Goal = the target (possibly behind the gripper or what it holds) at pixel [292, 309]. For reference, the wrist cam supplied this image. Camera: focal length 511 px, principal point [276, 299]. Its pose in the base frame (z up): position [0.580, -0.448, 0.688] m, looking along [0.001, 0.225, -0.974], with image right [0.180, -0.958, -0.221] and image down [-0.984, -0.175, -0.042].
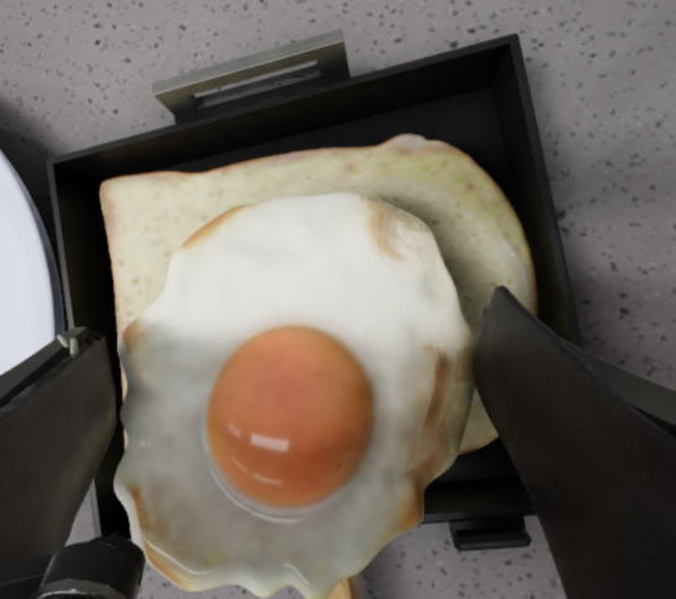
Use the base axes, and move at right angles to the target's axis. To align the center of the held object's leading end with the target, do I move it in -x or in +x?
+x
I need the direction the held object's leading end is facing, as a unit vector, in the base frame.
[-0.24, 0.07, -0.97]
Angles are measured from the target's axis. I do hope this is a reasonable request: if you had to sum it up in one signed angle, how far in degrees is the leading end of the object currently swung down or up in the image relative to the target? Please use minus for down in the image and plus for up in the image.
-13°
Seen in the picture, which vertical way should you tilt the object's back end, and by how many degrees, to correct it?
Down, 13°
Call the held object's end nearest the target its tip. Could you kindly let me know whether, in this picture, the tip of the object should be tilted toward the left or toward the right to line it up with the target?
The tip should be tilted toward the right.
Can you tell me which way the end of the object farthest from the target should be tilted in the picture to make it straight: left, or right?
Left
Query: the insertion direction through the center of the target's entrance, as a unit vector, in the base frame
[0.00, 0.00, -1.00]
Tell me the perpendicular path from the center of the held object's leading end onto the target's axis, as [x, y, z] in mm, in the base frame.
[16.7, 9.5, 0.0]
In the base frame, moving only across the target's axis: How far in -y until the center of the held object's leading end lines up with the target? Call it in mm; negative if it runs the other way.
-9
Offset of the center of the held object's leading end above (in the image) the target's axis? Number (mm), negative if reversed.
-18
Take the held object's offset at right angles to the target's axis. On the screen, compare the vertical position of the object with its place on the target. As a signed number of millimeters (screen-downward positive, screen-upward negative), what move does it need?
-18 mm
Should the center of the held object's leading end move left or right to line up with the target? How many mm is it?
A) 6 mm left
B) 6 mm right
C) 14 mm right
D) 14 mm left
A
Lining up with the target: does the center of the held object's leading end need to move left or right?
Left
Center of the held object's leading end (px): [294, 378]
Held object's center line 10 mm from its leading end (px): [291, 374]
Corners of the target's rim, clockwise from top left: [51, 163], [510, 41], [606, 500], [101, 542]
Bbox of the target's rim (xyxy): [51, 41, 606, 542]
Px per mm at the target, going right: 3.2
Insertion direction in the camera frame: [0.22, 0.04, 0.97]
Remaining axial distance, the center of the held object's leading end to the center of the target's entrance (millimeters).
Unclear when looking along the axis: probably 20 to 37 mm. A side view would settle it.
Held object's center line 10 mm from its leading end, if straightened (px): [286, 383]
